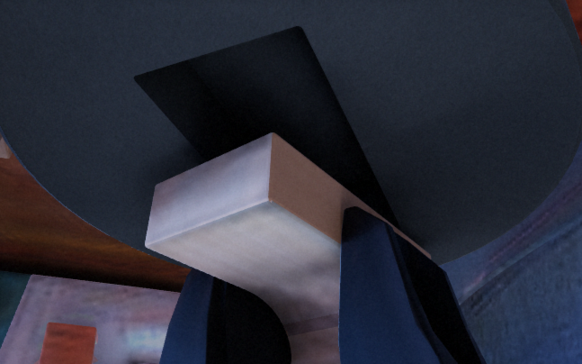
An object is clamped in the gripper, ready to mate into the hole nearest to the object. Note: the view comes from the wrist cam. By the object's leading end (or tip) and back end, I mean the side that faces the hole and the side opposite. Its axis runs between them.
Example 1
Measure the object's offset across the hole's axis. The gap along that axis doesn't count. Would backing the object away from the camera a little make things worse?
Yes
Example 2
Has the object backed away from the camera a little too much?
Yes
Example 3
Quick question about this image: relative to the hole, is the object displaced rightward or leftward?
It's displaced rightward.
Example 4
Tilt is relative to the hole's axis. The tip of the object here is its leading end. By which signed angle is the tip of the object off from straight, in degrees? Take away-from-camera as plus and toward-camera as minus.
-5°
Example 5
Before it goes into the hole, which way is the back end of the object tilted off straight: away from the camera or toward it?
The back end is tilted 5° away from the camera.
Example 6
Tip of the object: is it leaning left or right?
Left.
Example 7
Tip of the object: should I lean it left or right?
Right.
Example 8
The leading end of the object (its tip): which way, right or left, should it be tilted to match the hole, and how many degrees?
Right, 2°
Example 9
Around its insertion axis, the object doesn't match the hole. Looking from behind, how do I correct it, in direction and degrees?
Clockwise by 14°
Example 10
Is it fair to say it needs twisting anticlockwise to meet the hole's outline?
No
